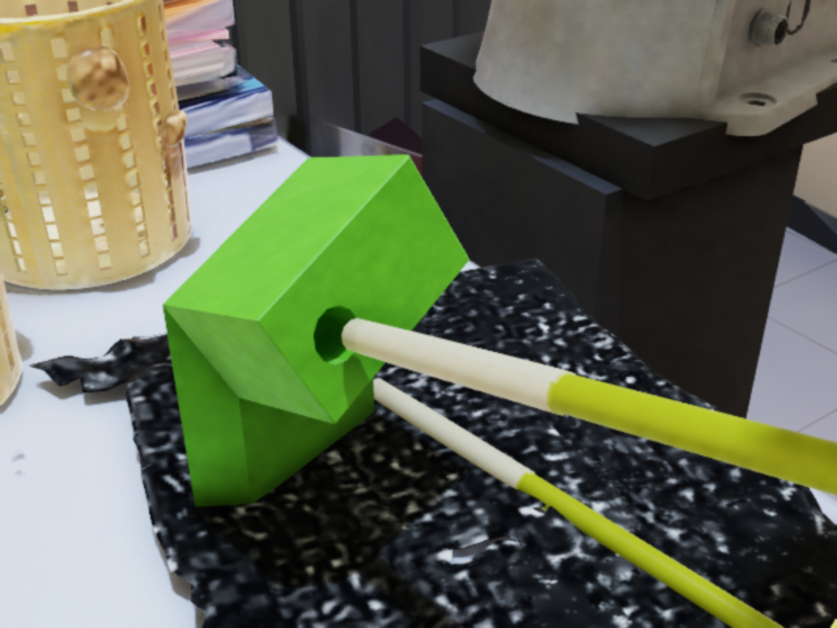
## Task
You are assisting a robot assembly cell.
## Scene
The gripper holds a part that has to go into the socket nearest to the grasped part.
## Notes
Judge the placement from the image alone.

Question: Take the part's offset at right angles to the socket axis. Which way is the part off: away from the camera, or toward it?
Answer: away
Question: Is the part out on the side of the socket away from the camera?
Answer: Yes
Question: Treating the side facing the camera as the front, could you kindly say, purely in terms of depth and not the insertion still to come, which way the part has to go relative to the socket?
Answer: Toward the front
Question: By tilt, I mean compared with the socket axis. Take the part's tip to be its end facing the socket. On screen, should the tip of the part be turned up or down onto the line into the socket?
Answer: down
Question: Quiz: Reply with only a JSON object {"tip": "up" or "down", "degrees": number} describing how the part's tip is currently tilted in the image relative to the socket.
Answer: {"tip": "up", "degrees": 3.5}
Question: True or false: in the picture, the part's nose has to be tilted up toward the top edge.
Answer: False
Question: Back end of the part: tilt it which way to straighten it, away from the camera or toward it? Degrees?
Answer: Away from the camera, 3.3°
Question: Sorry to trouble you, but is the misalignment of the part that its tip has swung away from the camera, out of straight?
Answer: Yes
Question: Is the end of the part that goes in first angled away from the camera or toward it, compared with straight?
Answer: away
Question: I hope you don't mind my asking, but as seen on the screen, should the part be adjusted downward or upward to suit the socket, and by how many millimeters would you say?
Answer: Downward, 0.7 mm
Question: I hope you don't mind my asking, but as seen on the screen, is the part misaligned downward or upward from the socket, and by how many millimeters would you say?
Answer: Upward, 0.7 mm
